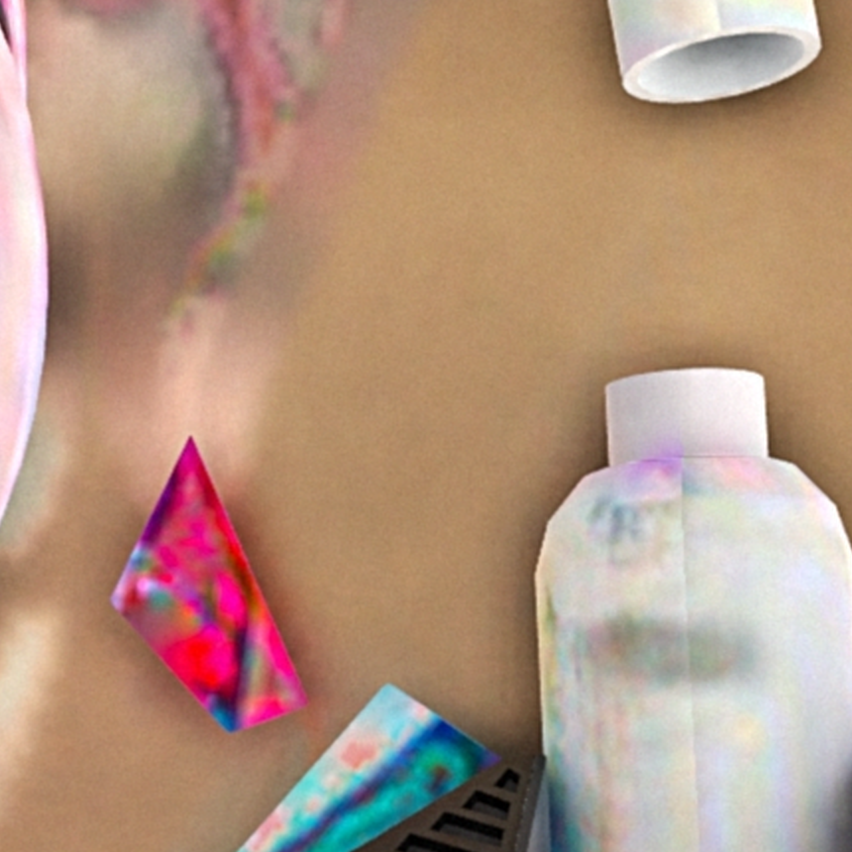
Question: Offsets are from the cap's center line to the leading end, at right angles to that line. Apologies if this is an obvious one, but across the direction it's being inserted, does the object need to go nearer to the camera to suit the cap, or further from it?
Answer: nearer
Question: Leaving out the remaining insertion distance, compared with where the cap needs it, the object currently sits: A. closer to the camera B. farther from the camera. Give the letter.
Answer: B
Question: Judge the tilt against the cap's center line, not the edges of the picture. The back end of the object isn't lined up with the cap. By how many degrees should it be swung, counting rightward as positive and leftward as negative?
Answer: +7°
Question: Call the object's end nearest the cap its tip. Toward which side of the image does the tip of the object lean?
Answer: Right
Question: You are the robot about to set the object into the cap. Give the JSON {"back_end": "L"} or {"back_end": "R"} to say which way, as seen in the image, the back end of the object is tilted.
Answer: {"back_end": "L"}
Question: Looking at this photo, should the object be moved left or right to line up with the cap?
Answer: It should be moved right.
